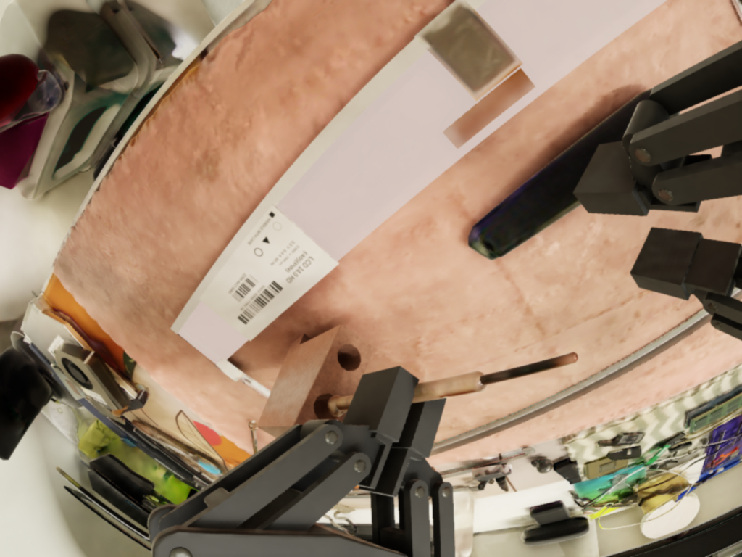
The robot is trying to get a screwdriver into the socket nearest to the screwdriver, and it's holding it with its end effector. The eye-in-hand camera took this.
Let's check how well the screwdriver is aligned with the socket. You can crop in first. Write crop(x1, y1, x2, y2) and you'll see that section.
crop(280, 350, 380, 450)
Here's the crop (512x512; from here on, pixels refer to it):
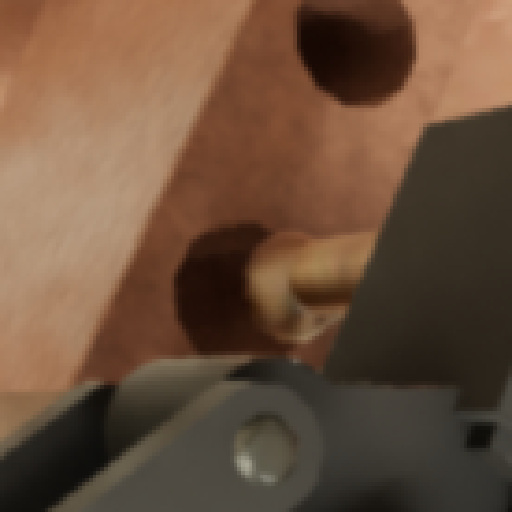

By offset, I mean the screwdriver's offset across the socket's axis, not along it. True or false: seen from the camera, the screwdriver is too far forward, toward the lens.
False

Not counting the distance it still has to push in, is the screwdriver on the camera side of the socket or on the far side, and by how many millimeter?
On the far side, 3.1 mm.

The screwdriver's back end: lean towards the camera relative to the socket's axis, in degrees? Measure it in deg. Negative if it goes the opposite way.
0

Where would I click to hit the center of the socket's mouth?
[242, 296]

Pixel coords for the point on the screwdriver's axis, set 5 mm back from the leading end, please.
[320, 283]

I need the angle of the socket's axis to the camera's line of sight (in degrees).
29°

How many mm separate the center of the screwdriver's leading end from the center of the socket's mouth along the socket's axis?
1.0 mm

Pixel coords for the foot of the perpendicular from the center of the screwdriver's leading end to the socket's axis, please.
[249, 295]

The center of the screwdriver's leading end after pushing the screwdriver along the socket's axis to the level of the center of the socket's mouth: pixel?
[278, 288]

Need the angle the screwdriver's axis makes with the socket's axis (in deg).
1°
